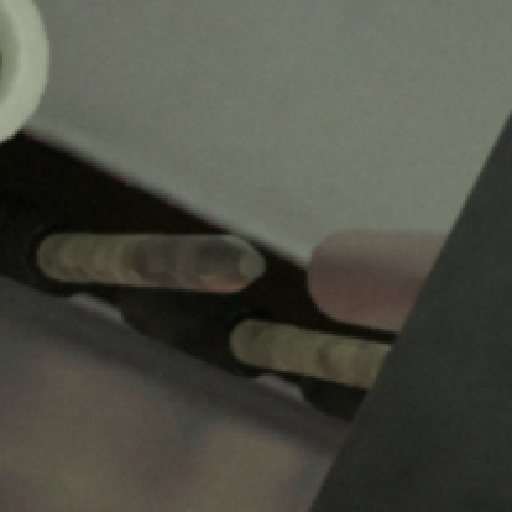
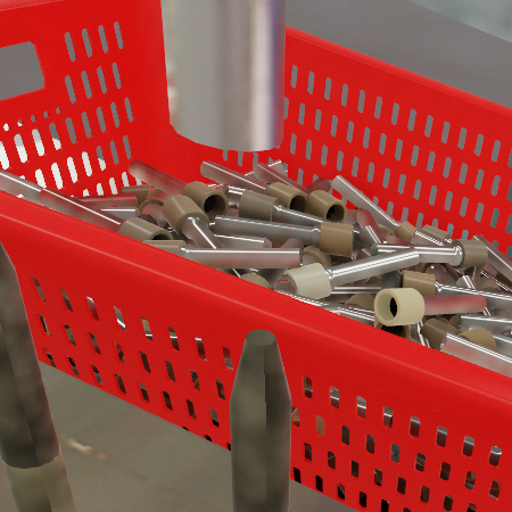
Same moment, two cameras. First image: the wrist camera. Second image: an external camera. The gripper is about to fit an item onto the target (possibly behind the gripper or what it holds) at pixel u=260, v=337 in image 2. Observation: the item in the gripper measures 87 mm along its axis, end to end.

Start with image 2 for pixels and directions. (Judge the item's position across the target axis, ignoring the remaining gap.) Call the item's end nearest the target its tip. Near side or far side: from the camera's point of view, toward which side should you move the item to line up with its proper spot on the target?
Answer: Near side
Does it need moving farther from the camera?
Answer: No.
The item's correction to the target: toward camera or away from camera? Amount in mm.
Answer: Toward camera, 1.7 mm.
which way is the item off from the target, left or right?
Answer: left
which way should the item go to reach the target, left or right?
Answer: right
